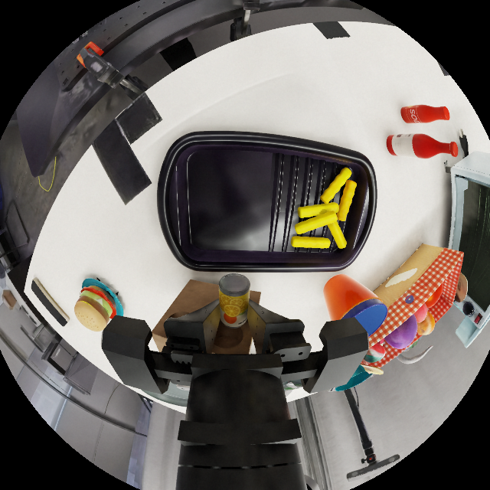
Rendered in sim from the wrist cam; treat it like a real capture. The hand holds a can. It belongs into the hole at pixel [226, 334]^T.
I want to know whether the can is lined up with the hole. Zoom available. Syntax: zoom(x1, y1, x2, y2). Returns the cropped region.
zoom(180, 250, 290, 360)
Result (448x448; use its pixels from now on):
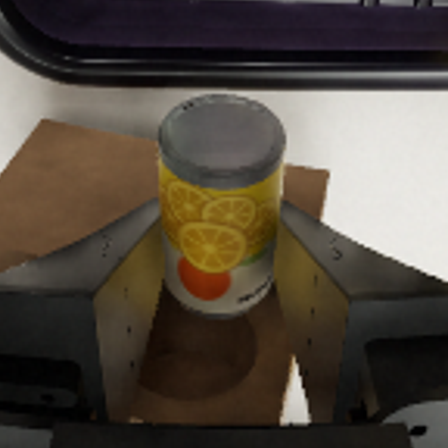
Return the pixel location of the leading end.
(218, 285)
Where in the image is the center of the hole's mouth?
(188, 343)
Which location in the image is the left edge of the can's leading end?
(172, 283)
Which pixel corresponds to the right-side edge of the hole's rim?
(258, 344)
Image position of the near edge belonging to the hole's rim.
(187, 400)
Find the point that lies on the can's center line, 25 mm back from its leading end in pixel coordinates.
(219, 220)
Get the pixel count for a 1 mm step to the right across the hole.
4.1
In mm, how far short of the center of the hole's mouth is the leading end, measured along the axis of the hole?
1.6 mm
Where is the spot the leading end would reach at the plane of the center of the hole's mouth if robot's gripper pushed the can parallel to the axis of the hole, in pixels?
(217, 288)
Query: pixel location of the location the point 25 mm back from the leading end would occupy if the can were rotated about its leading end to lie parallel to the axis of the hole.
(220, 216)
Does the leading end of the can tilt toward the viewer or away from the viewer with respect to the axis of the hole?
away
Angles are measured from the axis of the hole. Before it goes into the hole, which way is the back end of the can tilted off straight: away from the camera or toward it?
The back end is tilted 3° toward the camera.
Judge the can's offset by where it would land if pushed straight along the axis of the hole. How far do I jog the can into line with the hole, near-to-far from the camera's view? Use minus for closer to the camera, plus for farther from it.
-18.8 mm
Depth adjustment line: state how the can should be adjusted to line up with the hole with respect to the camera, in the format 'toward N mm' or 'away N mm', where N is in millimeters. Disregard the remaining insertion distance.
toward 18.8 mm
